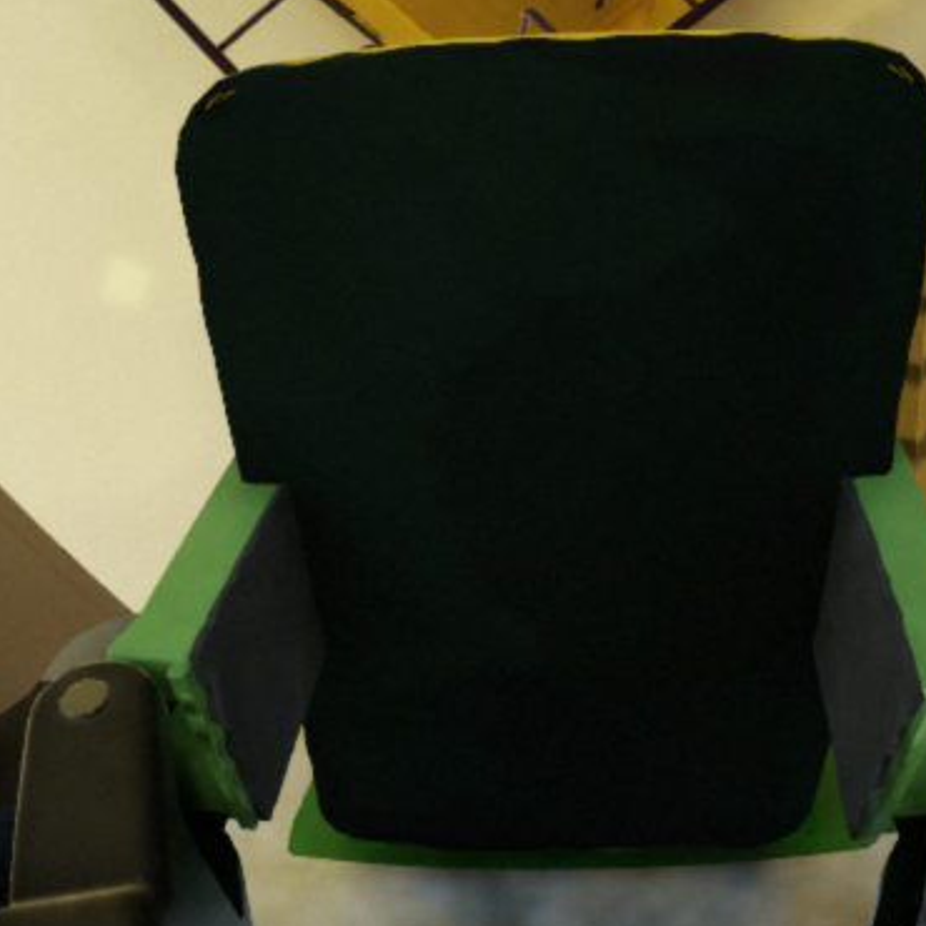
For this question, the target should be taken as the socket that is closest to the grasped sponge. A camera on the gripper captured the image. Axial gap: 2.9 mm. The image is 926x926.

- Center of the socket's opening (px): (581, 773)
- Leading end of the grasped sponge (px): (566, 770)
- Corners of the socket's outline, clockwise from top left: (381, 710), (775, 703), (830, 835), (333, 843)
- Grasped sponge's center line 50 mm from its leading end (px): (563, 509)
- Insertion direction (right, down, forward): [0.04, 0.96, 0.26]
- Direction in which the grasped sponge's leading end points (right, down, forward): [0.05, 0.89, 0.46]
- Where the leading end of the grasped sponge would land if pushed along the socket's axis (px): (566, 784)
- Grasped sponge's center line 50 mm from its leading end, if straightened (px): (562, 478)

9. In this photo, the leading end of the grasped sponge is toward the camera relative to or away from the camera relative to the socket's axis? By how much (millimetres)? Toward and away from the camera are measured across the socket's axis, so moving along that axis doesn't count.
Toward, 3 mm

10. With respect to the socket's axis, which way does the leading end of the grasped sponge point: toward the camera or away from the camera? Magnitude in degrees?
Away, 12°
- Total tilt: 12°
